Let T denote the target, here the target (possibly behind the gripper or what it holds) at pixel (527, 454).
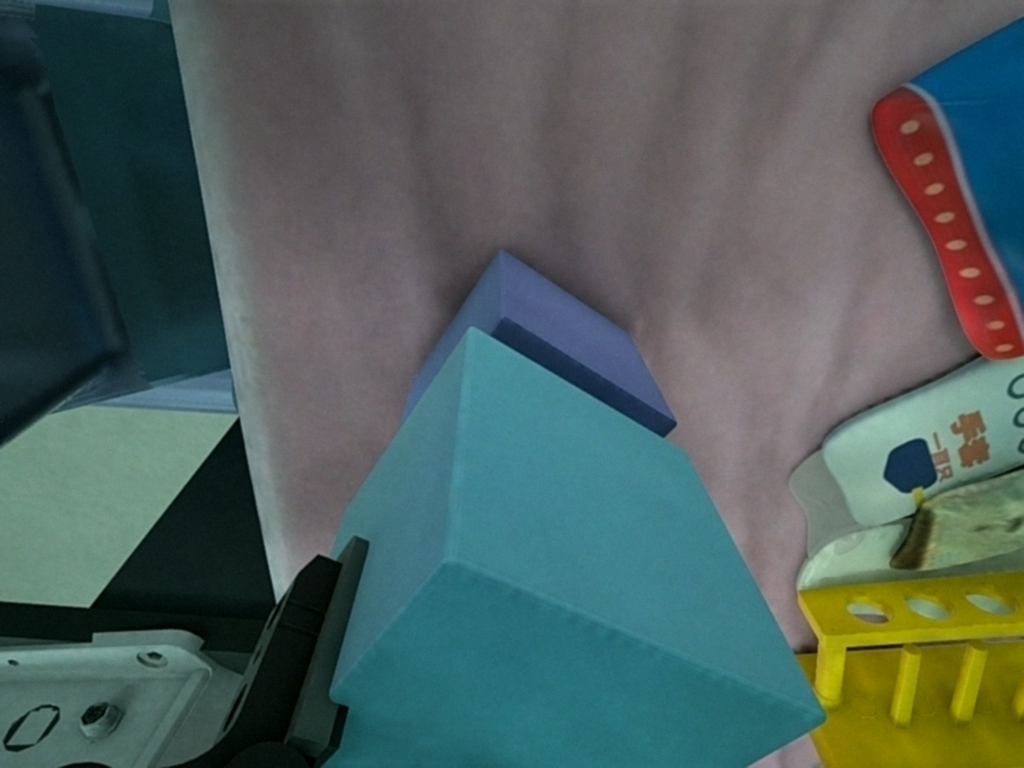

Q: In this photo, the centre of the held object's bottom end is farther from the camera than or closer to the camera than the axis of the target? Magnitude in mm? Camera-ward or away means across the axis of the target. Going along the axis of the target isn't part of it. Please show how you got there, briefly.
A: Leading end at (512, 480), target at (527, 454)
Gap along the axis ≈ 17.9 mm
Pushed straight on, it lands at (510, 442)
Its miss has a component of 12.7 px closer to the camera
Scale that way ≈ 2.49 px/mm
Offset = 12.7 / 2.49 = 5.1 mm
So: 5.1 mm closer

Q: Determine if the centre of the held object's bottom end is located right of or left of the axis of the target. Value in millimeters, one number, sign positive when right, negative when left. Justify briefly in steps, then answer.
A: Leading end at (512, 480), target at (527, 454)
Gap along the axis ≈ 17.9 mm
Pushed straight on, it lands at (510, 442)
Its miss has a component of 16.3 px left
Scale that way ≈ 3.13 px/mm
Offset = 16.3 / 3.13 = 5.2 mm
So: -5.2

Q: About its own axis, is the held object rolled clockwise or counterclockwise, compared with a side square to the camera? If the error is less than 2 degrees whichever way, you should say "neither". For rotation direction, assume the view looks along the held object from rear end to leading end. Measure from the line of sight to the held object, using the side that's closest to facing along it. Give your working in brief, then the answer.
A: Across its leading end, its midline runs from (401, 425) to (607, 527)
Square to the camera, that would run from (388, 486) to (635, 474)
So it's rolled about 36° clockwise
So: Clockwise

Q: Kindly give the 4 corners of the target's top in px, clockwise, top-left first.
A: (502, 314), (681, 424), (545, 557), (382, 482)

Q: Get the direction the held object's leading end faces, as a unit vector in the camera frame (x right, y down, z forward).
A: [-0.03, -0.50, 0.86]
